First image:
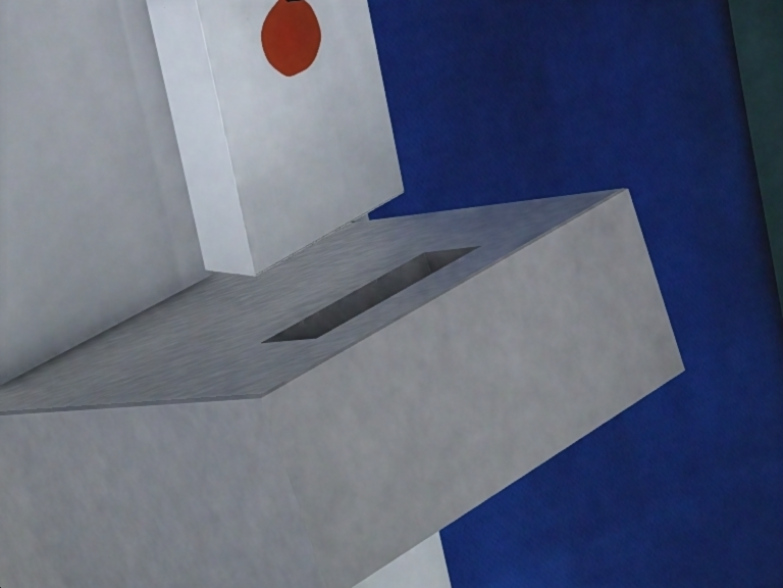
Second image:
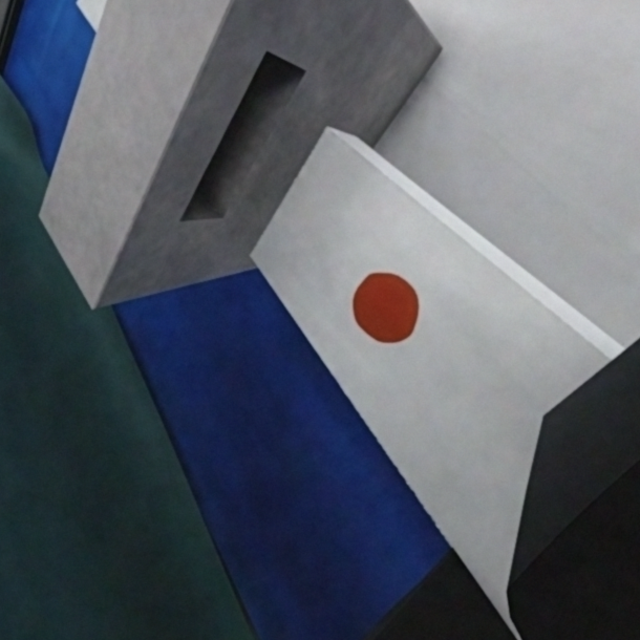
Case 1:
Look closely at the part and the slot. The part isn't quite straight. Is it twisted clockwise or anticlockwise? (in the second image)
anticlockwise

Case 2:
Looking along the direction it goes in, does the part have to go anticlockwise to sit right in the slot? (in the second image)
No

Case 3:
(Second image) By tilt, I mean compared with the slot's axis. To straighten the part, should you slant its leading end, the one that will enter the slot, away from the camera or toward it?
toward

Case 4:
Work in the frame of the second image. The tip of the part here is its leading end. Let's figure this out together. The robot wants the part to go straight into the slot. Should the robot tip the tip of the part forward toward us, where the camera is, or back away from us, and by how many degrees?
Forward toward us, 10 degrees.

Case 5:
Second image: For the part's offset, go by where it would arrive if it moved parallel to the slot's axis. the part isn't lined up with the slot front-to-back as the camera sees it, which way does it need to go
forward, toward the camera

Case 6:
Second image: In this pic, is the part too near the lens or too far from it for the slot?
Too far

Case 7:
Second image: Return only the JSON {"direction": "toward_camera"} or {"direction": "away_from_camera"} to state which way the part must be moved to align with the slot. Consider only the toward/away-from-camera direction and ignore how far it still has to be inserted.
{"direction": "toward_camera"}
